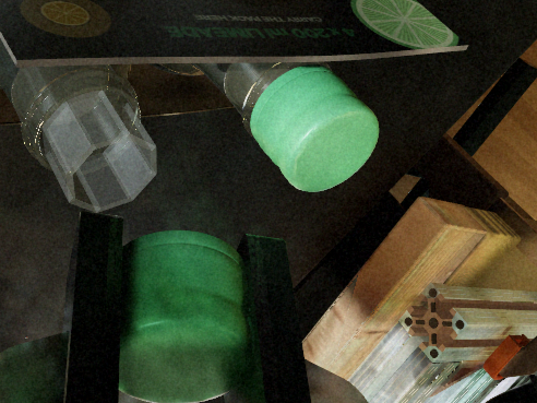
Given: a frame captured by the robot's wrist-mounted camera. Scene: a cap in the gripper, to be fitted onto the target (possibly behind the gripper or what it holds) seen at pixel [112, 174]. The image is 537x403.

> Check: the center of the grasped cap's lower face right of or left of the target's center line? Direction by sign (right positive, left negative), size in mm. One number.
+0.9
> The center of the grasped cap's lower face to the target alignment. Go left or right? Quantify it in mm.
left, 0.9 mm
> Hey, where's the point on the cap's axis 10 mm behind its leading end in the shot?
(177, 322)
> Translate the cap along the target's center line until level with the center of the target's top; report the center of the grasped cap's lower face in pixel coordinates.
(122, 181)
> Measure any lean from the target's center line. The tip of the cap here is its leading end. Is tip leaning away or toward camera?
away
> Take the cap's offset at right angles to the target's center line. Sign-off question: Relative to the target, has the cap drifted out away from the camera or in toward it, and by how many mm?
Out away from the camera, 3.3 mm
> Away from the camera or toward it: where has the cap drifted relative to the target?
Away from it
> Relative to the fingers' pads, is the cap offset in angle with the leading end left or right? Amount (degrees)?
right, 1°
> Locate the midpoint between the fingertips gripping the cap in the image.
(172, 256)
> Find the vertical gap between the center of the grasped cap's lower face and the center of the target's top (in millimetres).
25.7 mm
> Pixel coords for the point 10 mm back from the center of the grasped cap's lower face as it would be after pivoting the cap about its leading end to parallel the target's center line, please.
(201, 317)
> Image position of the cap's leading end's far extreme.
(194, 314)
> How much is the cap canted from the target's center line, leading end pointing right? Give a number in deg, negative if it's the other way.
+23
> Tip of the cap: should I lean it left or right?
Left.
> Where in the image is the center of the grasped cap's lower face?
(176, 274)
